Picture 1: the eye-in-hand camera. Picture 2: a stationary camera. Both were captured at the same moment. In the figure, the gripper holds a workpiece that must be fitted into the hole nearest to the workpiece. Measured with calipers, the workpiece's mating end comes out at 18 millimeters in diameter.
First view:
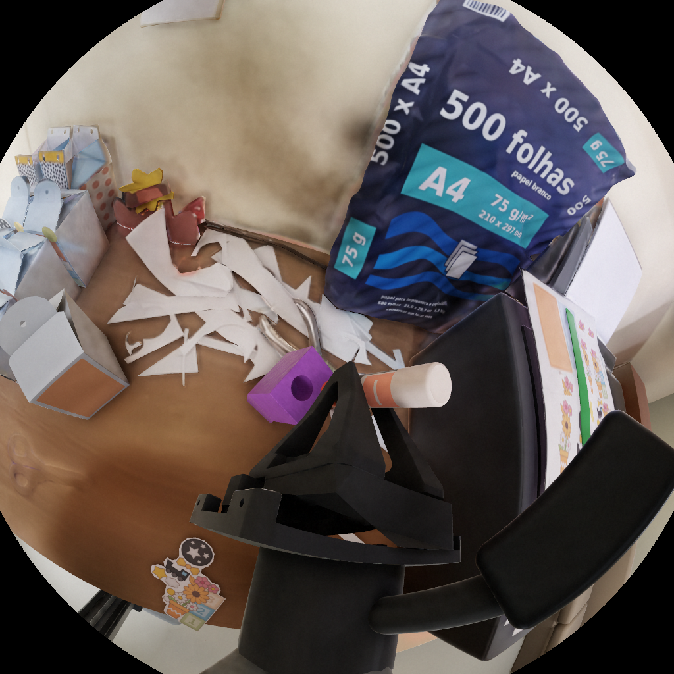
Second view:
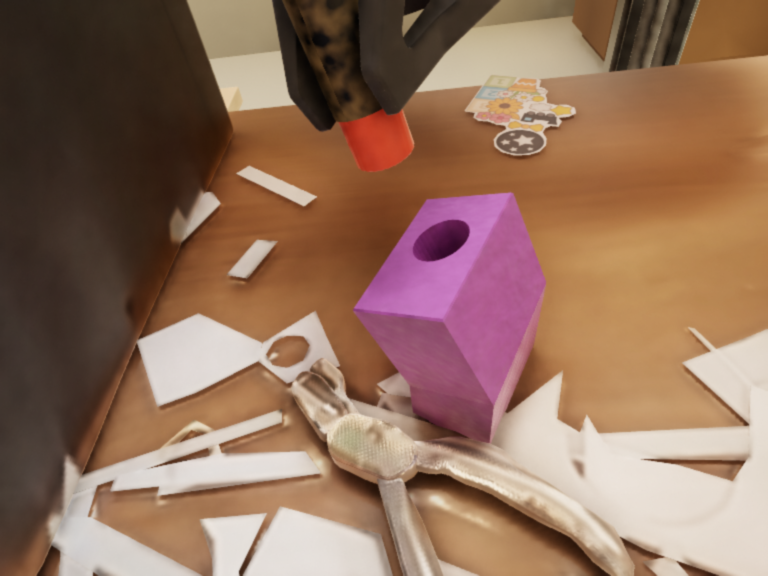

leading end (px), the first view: (331, 393)
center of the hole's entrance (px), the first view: (302, 388)
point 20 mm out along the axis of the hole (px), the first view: (318, 387)
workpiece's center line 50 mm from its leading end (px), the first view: (386, 389)
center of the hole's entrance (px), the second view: (440, 239)
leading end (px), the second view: (386, 157)
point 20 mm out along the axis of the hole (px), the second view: (413, 187)
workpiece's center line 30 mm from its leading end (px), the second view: (343, 46)
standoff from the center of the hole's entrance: 30.1 mm
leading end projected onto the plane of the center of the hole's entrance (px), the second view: (429, 237)
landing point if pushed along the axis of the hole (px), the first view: (305, 394)
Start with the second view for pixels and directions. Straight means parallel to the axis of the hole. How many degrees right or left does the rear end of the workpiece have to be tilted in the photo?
7° left.
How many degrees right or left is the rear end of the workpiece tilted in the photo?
7° right.
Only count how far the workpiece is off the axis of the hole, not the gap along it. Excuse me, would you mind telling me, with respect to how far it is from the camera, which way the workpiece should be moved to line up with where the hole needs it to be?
Nearer the camera
